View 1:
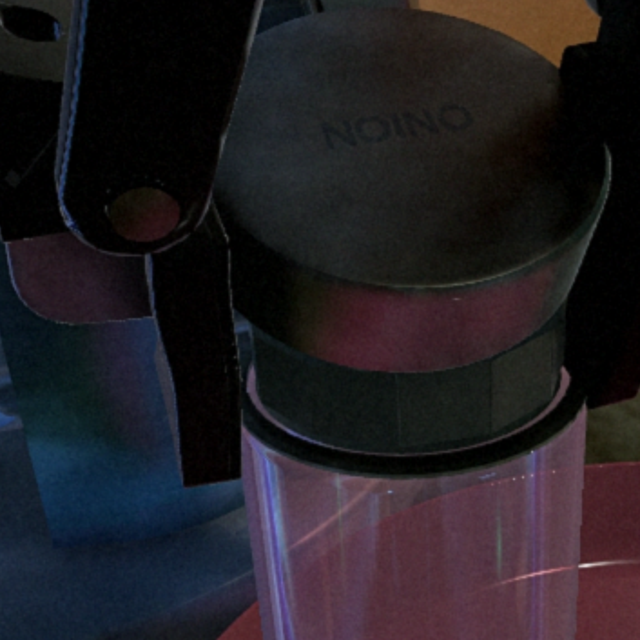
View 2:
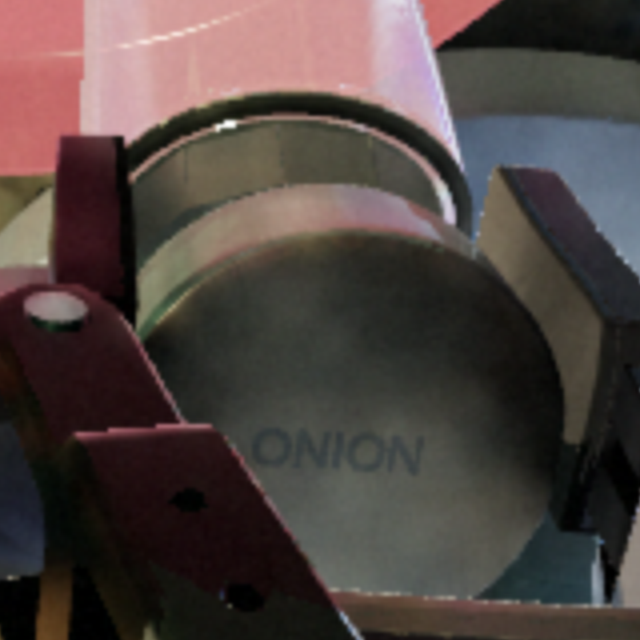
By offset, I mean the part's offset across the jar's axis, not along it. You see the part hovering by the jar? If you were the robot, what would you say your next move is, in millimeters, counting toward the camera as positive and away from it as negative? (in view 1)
-1.2 mm

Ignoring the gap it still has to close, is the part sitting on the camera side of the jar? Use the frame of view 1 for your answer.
Yes

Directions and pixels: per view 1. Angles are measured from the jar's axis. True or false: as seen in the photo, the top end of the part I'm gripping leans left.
False

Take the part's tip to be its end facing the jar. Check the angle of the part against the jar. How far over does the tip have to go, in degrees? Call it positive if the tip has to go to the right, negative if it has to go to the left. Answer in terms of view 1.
+8°

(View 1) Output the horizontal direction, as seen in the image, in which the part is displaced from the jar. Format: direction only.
left

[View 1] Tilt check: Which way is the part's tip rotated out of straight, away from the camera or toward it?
The tip is rotated 26° away from the camera.

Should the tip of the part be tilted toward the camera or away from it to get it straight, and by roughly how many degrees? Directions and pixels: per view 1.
Toward the camera, 26°

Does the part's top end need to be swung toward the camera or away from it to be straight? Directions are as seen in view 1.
The top end needs to be swung away from the camera.
